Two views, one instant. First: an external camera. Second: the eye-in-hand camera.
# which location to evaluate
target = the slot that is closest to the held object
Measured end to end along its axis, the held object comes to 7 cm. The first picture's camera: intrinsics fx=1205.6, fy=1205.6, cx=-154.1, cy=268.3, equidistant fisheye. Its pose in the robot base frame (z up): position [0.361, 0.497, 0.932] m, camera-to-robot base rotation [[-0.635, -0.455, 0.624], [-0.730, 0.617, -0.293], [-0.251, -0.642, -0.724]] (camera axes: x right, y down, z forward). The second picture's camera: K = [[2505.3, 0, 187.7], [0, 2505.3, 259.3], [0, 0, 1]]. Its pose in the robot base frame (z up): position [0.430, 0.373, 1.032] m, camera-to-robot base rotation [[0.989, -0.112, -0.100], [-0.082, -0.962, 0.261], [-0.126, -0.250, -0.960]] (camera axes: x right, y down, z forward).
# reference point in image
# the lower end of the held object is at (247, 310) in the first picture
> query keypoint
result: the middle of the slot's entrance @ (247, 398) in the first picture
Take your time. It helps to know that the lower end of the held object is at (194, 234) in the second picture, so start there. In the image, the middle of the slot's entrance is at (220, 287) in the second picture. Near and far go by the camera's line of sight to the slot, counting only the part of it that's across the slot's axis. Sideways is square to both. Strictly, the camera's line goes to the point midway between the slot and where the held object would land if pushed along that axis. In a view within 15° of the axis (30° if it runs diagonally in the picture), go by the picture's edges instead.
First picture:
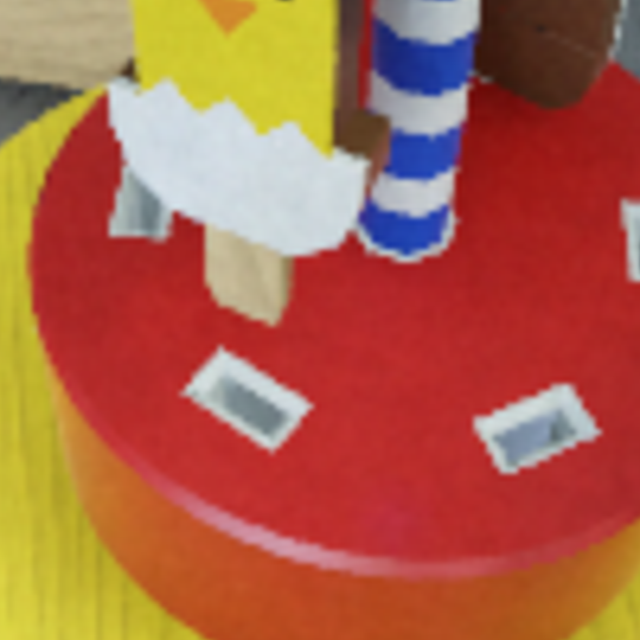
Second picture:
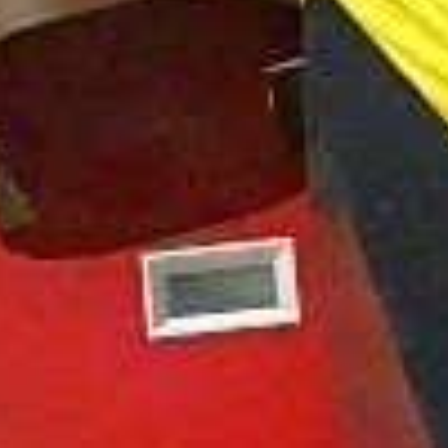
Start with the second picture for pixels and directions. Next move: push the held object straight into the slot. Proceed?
Not yet. Turn the held object 9° clockwise, as seen from its tail end. Then slide it straight in.

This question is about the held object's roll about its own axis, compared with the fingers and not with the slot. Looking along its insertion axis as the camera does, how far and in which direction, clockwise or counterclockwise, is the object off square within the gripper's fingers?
It's 11° counterclockwise off square in the fingers.

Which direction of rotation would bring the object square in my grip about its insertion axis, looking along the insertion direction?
Clockwise
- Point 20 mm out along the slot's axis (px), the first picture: (248, 294)
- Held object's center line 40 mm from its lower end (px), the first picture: (245, 12)
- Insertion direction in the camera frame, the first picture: [0.25, 0.64, 0.72]
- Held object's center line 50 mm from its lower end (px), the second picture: (109, 57)
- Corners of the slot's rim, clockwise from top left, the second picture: (153, 263), (281, 249), (287, 311), (158, 325)
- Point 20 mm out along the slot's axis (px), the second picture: (193, 230)
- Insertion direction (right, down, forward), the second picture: [0.13, 0.25, 0.96]
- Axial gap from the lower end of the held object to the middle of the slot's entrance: 17.6 mm
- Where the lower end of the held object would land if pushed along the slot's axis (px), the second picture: (218, 284)
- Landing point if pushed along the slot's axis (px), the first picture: (246, 400)
